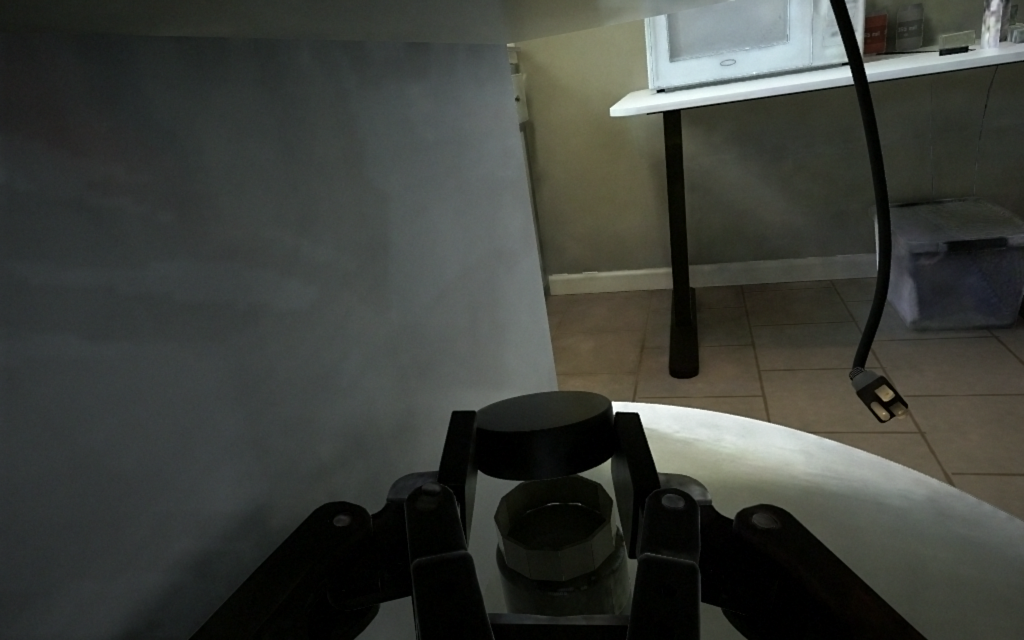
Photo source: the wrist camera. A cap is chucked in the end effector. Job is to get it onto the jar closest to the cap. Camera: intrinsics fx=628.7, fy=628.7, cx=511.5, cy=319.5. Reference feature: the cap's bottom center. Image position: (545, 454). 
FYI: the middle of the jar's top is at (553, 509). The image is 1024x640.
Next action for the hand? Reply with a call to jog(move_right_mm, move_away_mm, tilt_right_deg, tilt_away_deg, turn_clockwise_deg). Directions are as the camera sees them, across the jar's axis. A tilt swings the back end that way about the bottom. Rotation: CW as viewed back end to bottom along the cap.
jog(-0.4, 0.1, -1, -14, 0)

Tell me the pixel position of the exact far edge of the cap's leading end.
(542, 432)

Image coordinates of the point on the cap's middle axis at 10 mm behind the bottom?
(541, 422)

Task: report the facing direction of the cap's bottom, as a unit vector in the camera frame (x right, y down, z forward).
[0.14, 0.98, 0.12]

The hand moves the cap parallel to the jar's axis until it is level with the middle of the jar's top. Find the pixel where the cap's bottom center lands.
(554, 509)
